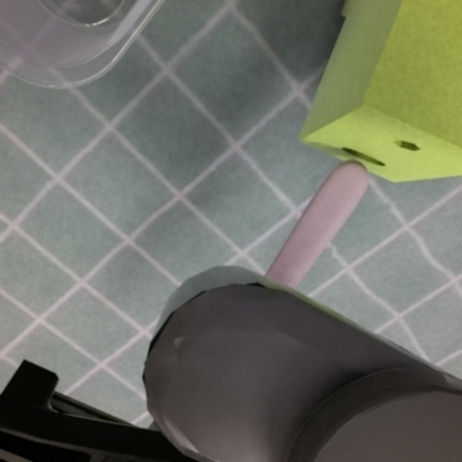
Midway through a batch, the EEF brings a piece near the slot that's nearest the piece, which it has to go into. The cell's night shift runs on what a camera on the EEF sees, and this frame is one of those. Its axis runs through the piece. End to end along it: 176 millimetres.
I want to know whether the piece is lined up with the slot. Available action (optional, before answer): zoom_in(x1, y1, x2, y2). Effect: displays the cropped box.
zoom_in(240, 130, 420, 310)
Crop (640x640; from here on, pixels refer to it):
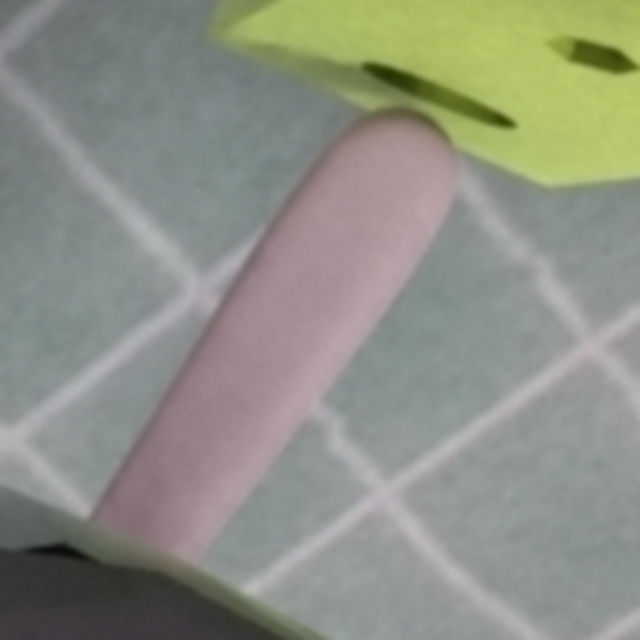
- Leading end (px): [430, 116]
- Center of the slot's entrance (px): [438, 95]
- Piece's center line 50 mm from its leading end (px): [174, 479]
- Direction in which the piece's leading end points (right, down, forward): [0.51, -0.80, -0.31]
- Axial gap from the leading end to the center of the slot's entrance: 2.4 mm
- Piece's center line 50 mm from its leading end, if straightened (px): [257, 549]
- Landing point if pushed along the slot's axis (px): [438, 95]
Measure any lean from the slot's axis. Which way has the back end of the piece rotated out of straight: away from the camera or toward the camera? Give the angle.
Away from the camera, 15.4°
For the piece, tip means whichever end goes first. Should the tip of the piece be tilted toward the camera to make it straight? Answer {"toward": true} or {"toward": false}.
{"toward": false}
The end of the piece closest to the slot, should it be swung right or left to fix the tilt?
It should be swung left.
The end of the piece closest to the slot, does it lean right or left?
It leans right.
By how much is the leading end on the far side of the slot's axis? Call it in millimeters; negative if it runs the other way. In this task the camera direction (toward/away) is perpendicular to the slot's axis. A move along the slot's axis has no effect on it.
-0.2
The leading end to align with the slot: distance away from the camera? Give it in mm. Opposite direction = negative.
0.2
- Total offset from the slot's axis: 0.2 mm
